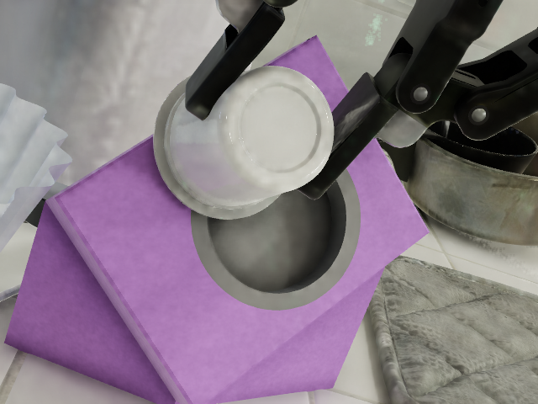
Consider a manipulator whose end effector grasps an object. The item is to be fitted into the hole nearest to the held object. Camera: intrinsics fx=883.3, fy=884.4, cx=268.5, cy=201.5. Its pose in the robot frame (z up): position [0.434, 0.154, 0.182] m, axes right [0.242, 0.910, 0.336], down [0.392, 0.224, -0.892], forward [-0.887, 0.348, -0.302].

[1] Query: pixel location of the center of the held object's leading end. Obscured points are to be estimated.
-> [226, 143]

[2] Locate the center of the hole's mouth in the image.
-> [279, 218]

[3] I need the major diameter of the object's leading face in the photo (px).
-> 152

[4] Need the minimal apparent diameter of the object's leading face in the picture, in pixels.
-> 142

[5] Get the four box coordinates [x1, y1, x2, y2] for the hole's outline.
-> [207, 143, 346, 293]

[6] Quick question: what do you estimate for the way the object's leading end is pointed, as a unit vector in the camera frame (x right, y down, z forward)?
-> [-0.38, 0.04, 0.93]

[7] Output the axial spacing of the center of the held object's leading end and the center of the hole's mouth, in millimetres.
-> 1

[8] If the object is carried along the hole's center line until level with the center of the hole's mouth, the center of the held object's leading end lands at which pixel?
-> [225, 143]

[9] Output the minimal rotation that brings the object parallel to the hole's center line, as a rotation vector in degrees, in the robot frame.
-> [0, 0, -1]

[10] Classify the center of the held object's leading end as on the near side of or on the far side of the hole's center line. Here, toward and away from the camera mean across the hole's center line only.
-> near side

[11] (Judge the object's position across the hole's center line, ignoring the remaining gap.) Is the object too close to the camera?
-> Yes.

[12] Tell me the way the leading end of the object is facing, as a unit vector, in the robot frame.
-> [-0.90, -0.01, -0.44]

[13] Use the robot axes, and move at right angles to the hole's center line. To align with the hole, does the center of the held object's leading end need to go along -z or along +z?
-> -z

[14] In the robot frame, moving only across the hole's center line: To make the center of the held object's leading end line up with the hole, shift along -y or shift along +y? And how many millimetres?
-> 24 mm +y
